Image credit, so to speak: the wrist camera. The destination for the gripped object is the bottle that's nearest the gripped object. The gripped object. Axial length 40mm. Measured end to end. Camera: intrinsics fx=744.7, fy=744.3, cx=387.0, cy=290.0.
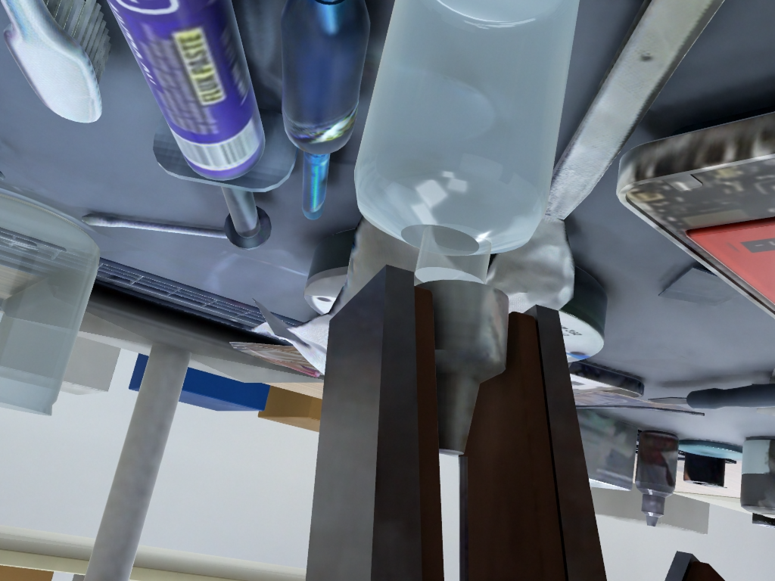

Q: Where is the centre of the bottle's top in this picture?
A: [449, 280]
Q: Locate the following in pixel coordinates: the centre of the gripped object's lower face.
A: [458, 298]
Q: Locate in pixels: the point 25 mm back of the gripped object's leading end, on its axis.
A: [443, 496]
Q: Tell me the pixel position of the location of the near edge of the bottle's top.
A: [451, 269]
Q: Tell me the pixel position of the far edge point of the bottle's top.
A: [448, 290]
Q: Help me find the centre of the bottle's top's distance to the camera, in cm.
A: 10.2 cm
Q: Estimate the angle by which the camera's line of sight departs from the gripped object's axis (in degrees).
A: 70°
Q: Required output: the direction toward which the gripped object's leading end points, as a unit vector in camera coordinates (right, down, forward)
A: [0.11, -0.93, 0.35]
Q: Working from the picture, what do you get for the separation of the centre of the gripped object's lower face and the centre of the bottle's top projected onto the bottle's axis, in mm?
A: 3 mm
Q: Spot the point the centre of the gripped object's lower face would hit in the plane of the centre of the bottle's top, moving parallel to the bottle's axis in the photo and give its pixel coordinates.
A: [463, 273]
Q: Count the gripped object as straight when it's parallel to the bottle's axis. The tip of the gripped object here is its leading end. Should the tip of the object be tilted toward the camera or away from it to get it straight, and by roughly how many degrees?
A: Toward the camera, 4°
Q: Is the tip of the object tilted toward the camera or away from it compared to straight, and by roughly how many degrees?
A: Away from the camera, 4°
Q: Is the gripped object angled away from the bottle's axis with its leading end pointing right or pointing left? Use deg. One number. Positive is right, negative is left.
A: -5
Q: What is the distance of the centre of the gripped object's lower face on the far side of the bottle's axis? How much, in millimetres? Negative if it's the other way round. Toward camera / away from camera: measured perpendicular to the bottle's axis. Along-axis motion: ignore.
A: -4
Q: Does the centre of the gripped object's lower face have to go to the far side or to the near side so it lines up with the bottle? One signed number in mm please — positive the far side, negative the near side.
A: 4
